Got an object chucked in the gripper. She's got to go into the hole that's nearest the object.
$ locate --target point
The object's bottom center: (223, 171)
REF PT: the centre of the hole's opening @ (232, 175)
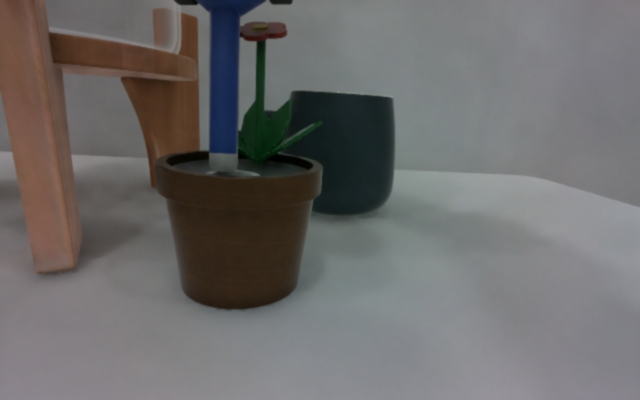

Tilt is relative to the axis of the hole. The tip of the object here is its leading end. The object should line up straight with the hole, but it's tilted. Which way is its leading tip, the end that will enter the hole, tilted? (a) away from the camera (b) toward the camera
b
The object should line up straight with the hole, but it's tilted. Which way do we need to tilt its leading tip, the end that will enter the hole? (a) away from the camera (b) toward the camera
a
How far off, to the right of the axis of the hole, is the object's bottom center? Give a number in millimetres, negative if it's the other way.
-3.3
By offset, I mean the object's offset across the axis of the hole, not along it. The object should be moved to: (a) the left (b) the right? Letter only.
b
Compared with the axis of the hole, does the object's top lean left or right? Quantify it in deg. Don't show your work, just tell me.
0.7° right
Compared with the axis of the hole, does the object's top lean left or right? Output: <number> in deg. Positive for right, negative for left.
0.7
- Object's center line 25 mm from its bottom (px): (224, 105)
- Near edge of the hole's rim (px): (232, 179)
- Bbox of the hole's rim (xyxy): [212, 171, 251, 179]
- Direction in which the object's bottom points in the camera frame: [-0.05, 0.99, 0.14]
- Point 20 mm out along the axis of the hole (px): (232, 123)
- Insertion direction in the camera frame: [-0.07, 0.96, 0.26]
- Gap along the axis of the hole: 1.6 mm
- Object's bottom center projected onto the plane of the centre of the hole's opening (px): (223, 175)
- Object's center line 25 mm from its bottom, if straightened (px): (223, 104)
